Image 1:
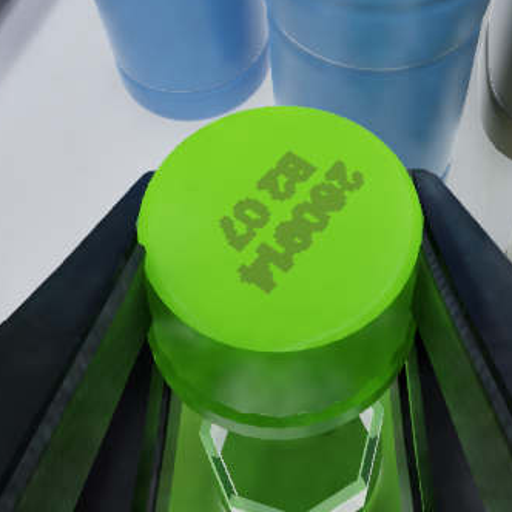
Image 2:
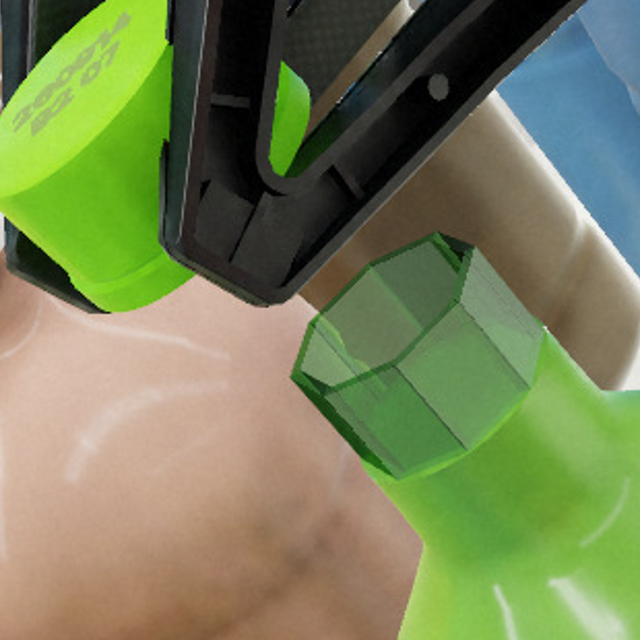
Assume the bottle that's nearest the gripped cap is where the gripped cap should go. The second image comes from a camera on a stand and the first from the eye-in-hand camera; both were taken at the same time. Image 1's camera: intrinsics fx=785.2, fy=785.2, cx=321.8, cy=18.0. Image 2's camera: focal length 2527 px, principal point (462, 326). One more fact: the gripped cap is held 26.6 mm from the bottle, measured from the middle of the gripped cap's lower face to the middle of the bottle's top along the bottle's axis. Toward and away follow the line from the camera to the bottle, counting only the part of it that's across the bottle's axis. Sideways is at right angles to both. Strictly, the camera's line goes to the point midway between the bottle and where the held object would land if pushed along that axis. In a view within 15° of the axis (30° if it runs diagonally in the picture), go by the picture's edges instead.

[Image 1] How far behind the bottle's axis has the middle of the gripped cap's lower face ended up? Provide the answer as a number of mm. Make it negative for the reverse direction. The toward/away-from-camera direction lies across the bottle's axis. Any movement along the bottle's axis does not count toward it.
+7

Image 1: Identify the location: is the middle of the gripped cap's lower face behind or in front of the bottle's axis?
Behind

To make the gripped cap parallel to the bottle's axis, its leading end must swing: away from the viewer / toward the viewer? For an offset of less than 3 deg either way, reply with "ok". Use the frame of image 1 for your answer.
Away

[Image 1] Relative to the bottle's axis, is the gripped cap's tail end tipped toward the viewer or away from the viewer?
Away

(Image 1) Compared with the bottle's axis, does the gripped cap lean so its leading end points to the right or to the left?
Left
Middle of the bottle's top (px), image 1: (291, 420)
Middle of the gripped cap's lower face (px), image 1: (282, 295)
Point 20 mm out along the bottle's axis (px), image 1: (285, 377)
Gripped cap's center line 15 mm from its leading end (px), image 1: (281, 226)
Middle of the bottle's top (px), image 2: (381, 312)
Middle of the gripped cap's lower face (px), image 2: (198, 191)
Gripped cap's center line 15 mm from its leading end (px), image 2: (97, 101)
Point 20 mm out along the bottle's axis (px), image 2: (274, 185)
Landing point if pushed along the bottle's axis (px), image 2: (345, 361)
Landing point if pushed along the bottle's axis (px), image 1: (291, 364)
